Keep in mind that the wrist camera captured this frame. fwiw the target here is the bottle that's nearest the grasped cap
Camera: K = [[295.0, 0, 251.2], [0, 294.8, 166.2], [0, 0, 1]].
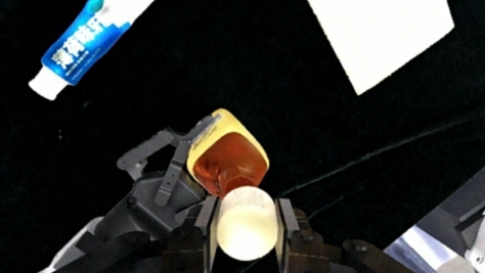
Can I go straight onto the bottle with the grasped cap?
Not yet. Tilt the grasped cap's rear end 9.4° right and 3.5° away from the camera, pivoting on its leading end. Then slide it straight on.
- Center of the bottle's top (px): x=240, y=192
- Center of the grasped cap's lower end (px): x=248, y=211
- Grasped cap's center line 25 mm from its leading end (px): x=247, y=234
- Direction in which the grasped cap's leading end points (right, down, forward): [0.00, -0.28, 0.96]
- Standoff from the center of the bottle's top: 31.1 mm
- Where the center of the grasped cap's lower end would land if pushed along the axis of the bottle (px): x=240, y=191
